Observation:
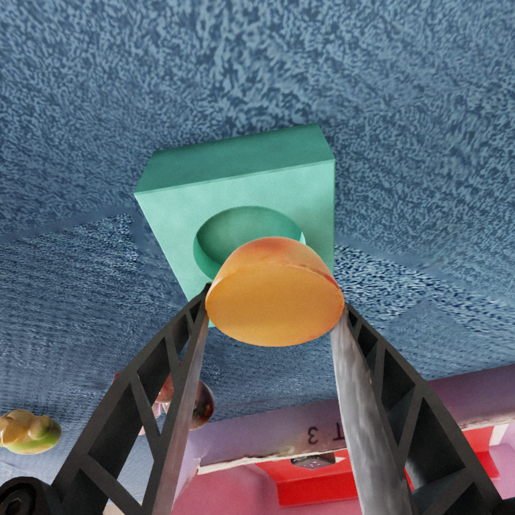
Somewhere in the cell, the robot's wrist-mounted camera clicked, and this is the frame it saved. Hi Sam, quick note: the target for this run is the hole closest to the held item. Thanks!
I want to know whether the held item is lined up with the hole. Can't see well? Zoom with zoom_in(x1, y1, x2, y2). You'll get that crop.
zoom_in(130, 150, 370, 390)
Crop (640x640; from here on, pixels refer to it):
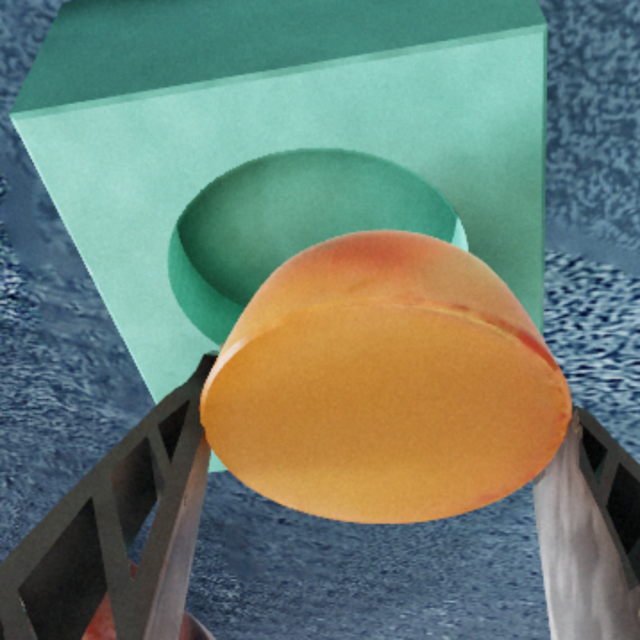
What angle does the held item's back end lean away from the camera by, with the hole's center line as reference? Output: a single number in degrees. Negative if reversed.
1
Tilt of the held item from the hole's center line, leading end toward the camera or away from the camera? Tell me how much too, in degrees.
toward, 1°
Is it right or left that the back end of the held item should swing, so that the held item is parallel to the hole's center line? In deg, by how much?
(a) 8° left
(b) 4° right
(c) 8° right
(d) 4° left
b
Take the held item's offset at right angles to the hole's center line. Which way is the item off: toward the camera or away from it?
Away from the camera, 1.6 mm.
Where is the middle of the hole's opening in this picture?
(318, 273)
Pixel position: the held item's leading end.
(382, 319)
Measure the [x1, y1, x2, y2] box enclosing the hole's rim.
[168, 147, 467, 372]
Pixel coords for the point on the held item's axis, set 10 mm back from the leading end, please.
(383, 383)
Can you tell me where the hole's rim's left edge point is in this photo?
(170, 284)
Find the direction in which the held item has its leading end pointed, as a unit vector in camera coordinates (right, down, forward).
[0.02, -0.70, 0.72]
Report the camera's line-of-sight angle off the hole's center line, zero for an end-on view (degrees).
42°
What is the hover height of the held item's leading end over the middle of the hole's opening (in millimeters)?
7.4 mm
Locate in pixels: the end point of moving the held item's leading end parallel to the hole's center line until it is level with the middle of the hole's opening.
(377, 278)
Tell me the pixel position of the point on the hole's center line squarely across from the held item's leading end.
(320, 315)
